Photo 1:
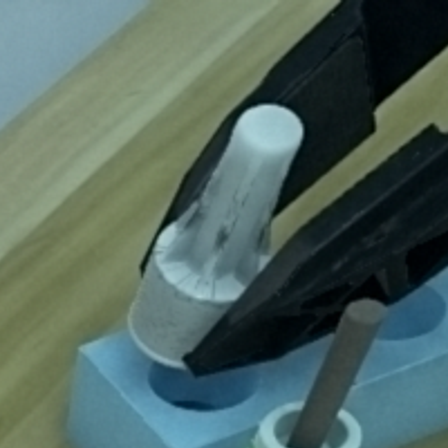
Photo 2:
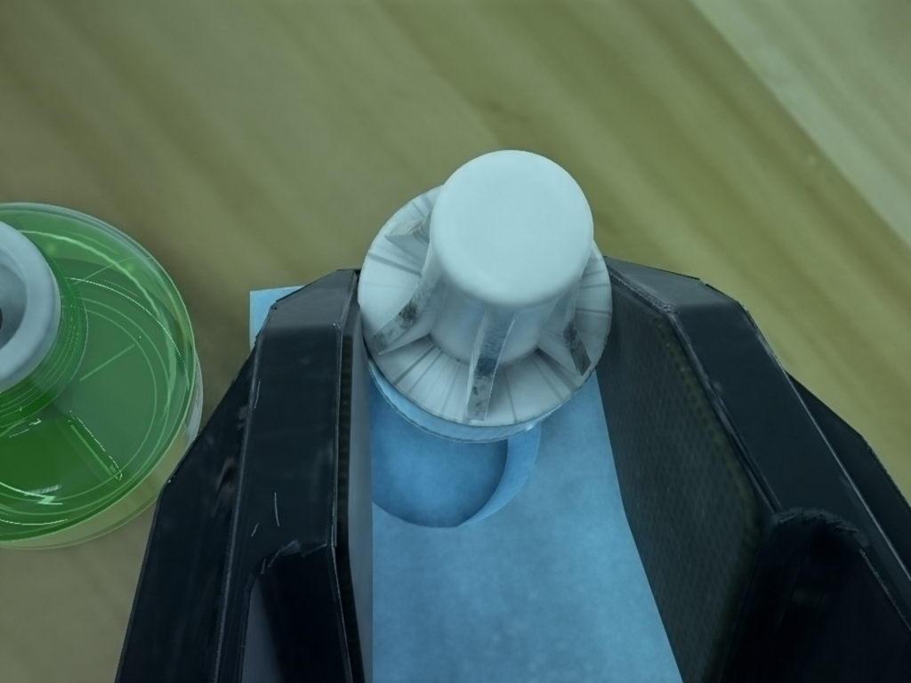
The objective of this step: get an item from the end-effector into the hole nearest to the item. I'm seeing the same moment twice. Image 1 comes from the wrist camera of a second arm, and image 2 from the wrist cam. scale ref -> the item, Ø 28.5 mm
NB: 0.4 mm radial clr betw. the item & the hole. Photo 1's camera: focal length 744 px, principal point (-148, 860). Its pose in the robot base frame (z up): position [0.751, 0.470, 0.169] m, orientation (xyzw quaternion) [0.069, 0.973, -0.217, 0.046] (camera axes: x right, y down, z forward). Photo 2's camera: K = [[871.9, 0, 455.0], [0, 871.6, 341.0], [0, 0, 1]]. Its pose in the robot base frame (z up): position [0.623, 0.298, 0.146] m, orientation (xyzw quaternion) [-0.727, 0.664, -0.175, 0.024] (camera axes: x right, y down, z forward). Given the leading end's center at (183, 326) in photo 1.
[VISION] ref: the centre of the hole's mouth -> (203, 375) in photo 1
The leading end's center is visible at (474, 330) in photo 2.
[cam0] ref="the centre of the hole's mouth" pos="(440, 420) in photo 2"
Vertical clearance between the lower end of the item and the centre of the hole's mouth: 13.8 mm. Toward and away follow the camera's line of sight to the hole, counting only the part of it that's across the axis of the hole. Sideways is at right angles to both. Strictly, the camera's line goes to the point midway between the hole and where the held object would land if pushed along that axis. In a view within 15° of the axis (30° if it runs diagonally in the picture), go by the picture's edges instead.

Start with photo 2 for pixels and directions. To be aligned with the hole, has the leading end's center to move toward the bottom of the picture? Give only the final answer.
Yes
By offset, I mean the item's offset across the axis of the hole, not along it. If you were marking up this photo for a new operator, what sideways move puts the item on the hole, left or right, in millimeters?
Left, 2 mm
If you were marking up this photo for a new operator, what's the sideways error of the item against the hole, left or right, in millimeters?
Right, 2 mm
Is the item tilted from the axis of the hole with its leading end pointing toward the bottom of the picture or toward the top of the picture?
Up
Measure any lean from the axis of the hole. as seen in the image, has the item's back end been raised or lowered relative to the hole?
it's been lowered.
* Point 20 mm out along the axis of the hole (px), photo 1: (228, 295)
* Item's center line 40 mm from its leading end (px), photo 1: (265, 140)
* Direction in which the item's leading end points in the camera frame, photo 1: [0.00, 0.27, 0.96]
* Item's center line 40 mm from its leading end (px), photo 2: (510, 233)
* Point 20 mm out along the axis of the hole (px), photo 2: (475, 389)
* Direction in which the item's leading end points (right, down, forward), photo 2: [-0.05, 0.19, 0.98]
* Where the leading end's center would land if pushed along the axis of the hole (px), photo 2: (451, 357)
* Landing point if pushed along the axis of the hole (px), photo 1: (169, 380)
